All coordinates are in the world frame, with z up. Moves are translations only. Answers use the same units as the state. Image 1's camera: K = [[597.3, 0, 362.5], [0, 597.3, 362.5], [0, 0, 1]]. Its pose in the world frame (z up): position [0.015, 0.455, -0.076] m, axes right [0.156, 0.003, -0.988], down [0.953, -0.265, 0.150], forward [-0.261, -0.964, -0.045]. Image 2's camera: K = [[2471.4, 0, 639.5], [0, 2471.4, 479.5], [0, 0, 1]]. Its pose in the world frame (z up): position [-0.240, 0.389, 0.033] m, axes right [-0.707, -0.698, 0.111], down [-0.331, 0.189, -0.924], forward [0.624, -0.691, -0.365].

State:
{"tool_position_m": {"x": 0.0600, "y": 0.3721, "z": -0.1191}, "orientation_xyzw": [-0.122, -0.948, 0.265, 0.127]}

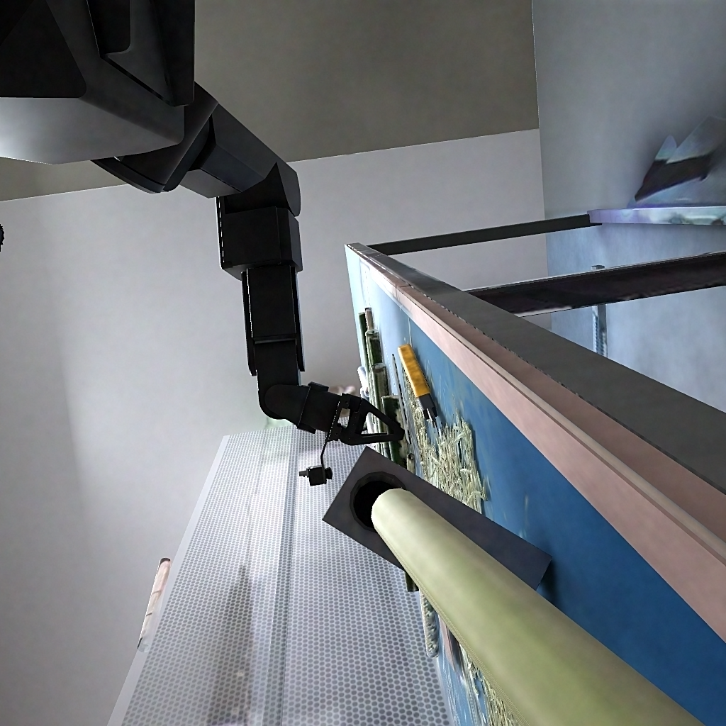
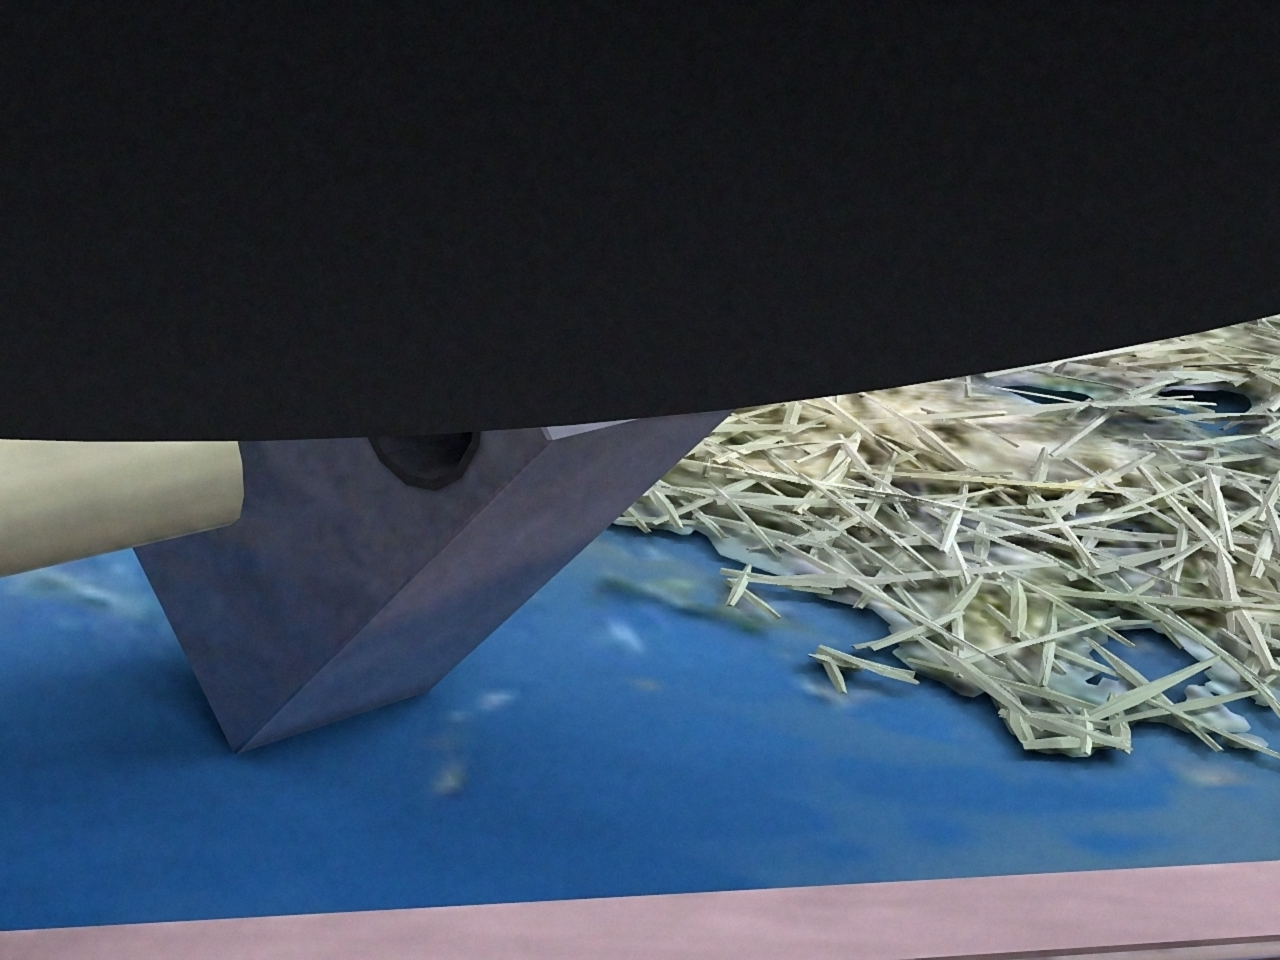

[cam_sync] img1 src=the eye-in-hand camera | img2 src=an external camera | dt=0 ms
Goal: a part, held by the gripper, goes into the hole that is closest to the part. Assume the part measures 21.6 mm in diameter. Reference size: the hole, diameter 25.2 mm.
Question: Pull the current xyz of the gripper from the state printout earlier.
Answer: {"x": 0.0600, "y": 0.3721, "z": -0.1191}
